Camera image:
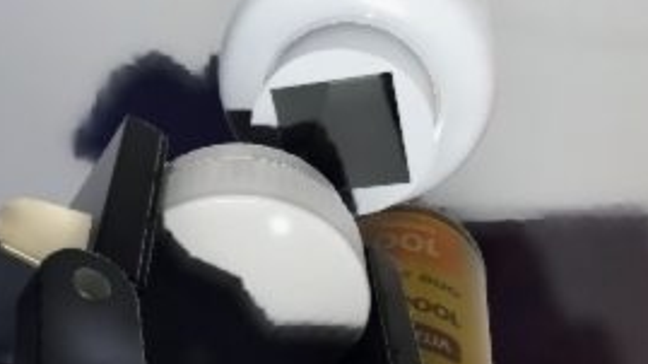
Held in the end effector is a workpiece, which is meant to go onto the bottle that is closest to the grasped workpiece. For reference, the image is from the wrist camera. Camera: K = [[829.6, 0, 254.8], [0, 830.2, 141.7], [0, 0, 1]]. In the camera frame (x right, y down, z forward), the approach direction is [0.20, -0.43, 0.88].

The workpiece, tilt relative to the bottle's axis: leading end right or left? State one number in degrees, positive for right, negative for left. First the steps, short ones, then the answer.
Leading end at (239, 239)
10 mm back along its center line: (237, 278)
If it were straight, that would be at (225, 274)
The difference has a component of 13.2 px right
At about 6.52 px/mm, that's 13.2 / 6.52 = 2.0 mm
Its tail end leans asin(2.0 / 10) = 12° that way, so its leading end points left
Final answer: -12
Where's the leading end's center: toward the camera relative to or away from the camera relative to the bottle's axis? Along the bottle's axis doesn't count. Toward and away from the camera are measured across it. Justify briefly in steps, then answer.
Leading end at (239, 239), bottle at (340, 136)
Gap along the axis ≈ 17.7 mm
Pushed straight on, it lands at (260, 187)
Its miss has a component of 73.8 px away from the camera
Scale that way ≈ 4.94 px/mm
Offset = 73.8 / 4.94 = 14.9 mm
Final answer: Away
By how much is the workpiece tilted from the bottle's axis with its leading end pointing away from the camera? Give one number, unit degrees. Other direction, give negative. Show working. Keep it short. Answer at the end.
If it were straight, the workpiece would be seen about 35° from end-on
It's seen about 37° from end-on
Its tail end leans 37 - 35 = 2° away from the camera, so its leading end points toward the camera
Final answer: -2
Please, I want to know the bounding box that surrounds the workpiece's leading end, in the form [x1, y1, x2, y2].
[128, 144, 349, 322]
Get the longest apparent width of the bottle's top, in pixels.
186
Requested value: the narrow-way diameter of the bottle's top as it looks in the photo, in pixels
165
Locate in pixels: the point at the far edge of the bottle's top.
(314, 211)
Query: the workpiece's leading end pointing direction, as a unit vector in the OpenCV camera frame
[0.00, -0.50, 0.87]
